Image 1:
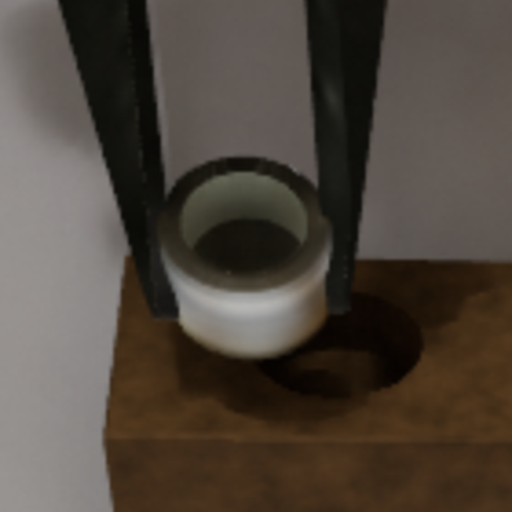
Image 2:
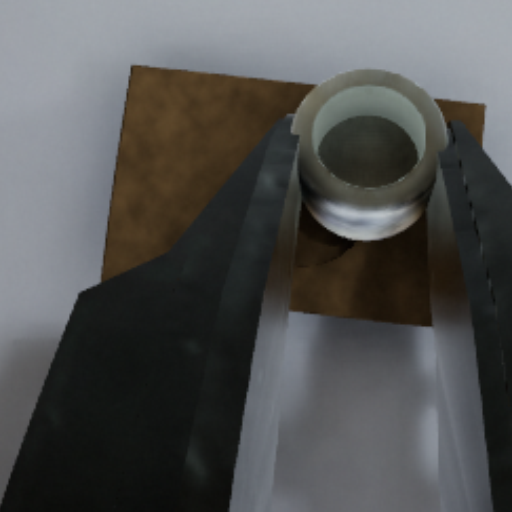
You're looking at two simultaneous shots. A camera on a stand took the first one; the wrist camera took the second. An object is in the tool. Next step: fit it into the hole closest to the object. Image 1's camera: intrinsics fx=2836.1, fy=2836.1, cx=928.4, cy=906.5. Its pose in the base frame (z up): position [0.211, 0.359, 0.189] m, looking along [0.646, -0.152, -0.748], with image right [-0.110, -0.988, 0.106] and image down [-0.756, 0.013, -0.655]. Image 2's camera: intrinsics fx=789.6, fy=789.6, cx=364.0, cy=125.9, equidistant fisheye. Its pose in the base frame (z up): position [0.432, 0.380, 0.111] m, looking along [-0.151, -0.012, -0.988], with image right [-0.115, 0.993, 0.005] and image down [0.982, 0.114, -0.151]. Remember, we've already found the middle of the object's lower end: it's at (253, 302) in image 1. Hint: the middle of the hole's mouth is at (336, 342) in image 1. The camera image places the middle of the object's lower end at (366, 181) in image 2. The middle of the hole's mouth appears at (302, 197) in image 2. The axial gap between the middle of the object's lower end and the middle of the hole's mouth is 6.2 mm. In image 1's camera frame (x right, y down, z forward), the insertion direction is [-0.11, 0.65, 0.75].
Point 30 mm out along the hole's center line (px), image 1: (318, 60)
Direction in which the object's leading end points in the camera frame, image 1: [-0.15, 0.40, 0.90]
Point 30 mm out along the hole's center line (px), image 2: (275, 173)
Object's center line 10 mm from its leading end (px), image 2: (368, 142)
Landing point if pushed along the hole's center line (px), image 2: (365, 185)
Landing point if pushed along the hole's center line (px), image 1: (258, 356)
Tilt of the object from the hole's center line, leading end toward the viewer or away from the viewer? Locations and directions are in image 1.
Away
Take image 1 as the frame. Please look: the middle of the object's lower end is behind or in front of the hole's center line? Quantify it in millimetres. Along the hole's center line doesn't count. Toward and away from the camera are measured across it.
1.7 mm in front
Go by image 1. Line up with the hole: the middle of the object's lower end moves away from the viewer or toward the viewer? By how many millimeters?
1.7 mm away
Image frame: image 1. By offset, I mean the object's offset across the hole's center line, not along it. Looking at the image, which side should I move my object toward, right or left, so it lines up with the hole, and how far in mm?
Right, 7.2 mm
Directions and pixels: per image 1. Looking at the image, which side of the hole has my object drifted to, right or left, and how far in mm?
Left, 7.2 mm
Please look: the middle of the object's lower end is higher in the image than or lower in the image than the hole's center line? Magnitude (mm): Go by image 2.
1.4 mm higher
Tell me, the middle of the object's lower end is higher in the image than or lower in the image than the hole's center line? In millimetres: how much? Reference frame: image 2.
1.4 mm higher
